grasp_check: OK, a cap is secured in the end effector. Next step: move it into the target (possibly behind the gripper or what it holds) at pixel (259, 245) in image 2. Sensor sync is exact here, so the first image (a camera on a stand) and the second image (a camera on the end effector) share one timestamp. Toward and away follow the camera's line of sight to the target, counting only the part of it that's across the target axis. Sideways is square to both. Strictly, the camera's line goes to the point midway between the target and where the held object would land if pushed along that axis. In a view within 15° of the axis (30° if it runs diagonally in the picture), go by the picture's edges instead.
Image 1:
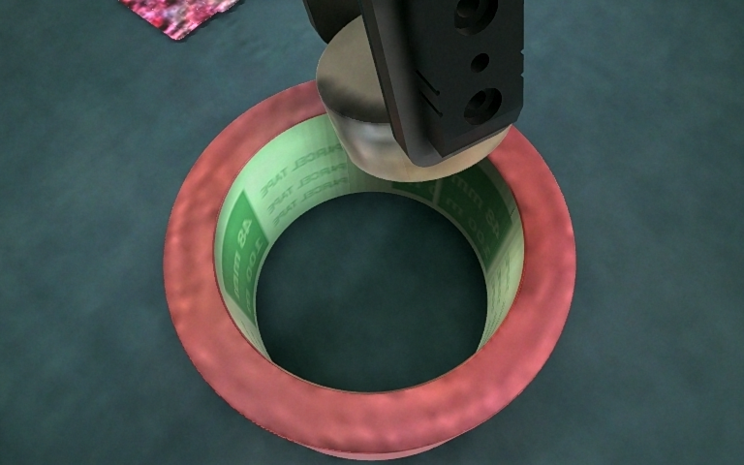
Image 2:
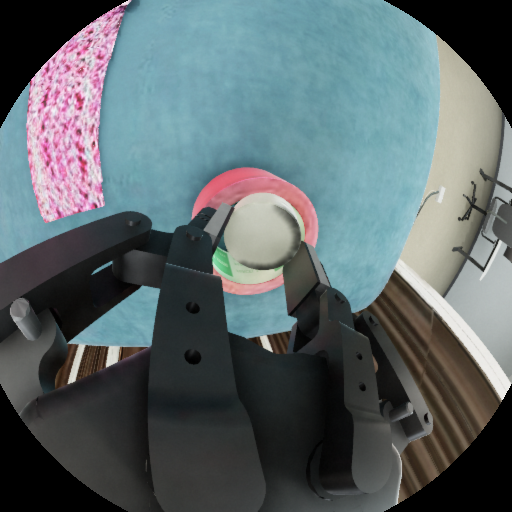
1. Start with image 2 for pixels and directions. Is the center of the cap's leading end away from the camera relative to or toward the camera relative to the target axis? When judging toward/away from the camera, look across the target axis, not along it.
toward
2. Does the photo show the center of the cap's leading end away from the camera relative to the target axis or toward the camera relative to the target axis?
toward
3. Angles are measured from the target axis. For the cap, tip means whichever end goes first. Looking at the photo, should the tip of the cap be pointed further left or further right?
It should be pointed further left.
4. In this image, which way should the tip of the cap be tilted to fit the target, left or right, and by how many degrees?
Left, 16 degrees
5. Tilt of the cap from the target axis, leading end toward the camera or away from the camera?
away
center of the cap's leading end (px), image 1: [425, 115]
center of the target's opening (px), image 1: [368, 232]
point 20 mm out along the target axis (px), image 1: [367, 193]
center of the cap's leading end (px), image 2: [263, 225]
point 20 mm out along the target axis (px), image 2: [267, 260]
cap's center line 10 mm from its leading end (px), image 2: [262, 232]
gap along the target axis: 17.8 mm
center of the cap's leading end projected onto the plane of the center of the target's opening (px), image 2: [255, 214]
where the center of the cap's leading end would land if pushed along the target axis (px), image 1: [419, 157]
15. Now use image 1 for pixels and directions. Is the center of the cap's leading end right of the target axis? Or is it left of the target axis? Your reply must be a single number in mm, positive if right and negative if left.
11.7
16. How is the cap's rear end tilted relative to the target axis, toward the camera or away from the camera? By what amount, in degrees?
11 deg away
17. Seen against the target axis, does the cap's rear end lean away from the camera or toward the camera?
away
